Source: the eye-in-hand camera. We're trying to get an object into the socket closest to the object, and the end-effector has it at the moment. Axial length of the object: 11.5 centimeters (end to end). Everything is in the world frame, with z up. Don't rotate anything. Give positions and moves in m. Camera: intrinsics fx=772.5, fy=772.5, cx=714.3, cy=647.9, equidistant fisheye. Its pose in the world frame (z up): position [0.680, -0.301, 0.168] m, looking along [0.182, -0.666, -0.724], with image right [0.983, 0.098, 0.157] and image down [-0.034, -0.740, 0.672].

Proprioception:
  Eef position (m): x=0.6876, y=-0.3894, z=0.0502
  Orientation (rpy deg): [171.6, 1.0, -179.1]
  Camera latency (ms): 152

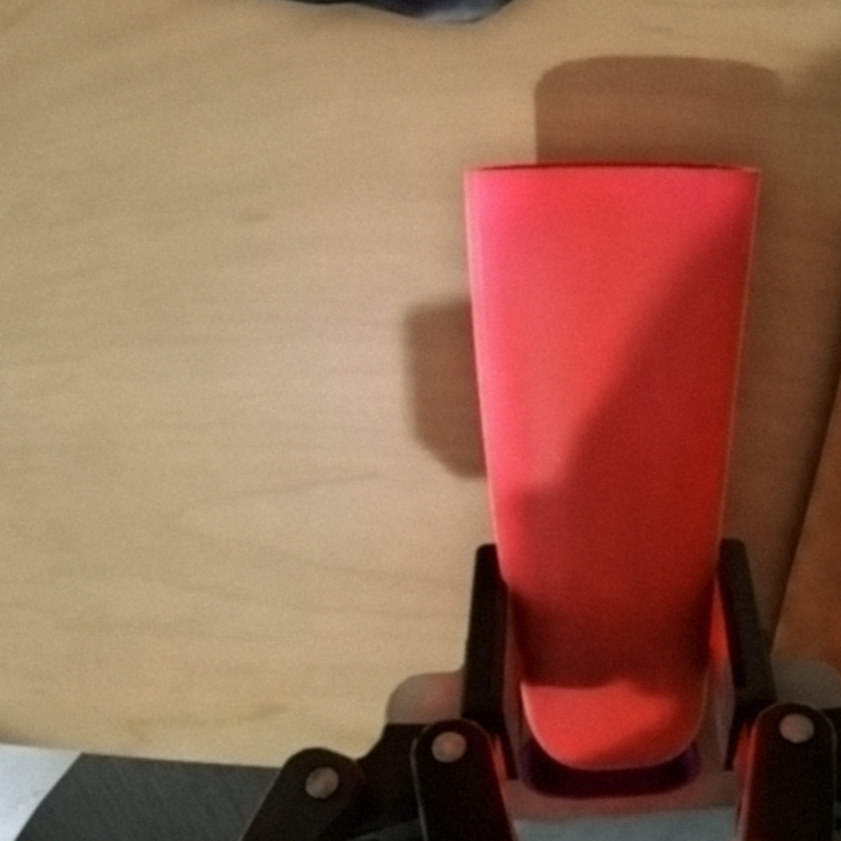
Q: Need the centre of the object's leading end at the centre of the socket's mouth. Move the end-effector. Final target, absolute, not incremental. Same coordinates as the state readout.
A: x=0.6856, y=-0.3918, z=0.0501
